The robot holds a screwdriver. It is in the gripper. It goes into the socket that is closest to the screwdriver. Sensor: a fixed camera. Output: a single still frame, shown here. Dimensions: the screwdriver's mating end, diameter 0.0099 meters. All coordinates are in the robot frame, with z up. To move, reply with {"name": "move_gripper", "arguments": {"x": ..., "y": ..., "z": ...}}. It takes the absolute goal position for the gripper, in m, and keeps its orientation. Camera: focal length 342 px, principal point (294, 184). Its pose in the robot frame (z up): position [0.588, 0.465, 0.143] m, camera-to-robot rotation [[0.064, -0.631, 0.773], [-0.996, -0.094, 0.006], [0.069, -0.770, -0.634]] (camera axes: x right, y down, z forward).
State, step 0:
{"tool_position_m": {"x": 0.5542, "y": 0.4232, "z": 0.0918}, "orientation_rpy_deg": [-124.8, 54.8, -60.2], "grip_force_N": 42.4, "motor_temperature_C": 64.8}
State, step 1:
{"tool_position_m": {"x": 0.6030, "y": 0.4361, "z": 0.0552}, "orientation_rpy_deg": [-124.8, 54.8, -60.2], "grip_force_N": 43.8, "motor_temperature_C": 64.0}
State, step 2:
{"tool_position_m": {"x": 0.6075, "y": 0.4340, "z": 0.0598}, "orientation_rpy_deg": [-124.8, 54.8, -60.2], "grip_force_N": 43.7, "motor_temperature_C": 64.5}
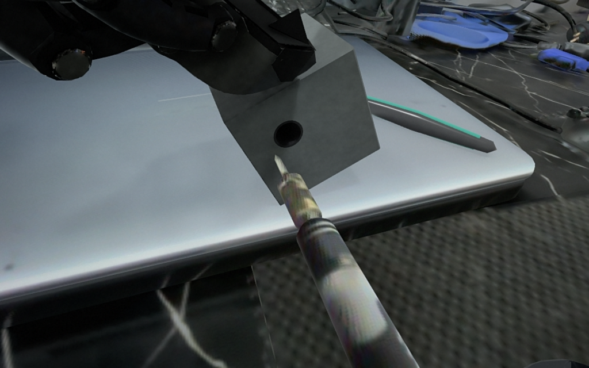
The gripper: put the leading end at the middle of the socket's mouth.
{"name": "move_gripper", "arguments": {"x": 0.6138, "y": 0.4294, "z": 0.0662}}

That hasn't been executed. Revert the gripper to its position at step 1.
{"name": "move_gripper", "arguments": {"x": 0.6030, "y": 0.4361, "z": 0.0552}}
